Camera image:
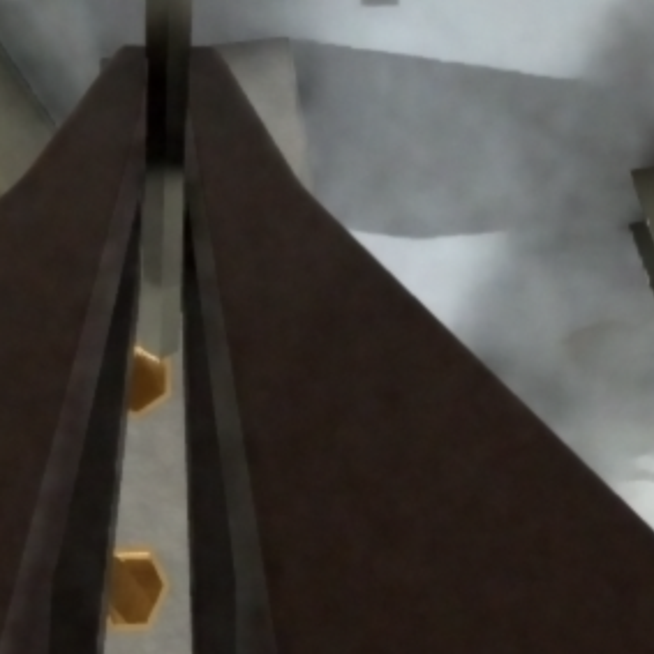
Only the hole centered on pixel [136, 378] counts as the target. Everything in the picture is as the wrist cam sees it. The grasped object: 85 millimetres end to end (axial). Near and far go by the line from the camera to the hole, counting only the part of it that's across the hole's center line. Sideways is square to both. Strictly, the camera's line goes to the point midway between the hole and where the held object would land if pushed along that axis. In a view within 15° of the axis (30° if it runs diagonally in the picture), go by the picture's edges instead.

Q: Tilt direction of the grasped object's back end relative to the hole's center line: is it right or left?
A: right

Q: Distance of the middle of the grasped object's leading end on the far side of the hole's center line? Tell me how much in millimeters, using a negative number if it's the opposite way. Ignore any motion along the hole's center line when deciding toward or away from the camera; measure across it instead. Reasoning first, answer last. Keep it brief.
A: Leading end at (160,340), hole at (136,378)
Gap along the axis ≈ 22.0 mm
Pushed straight in, it lands at (190,407)
Its miss has a component of 53.2 px closer to the camera
Scale that way ≈ 7.25 px/mm
Offset = 53.2 / 7.25 = 7.3 mm
So: -7.3

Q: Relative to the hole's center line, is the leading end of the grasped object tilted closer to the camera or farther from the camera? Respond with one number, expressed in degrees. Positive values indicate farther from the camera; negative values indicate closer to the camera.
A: -5
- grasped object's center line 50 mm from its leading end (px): (175,32)
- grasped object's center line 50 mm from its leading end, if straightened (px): (60,116)
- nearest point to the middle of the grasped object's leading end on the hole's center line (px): (102,311)
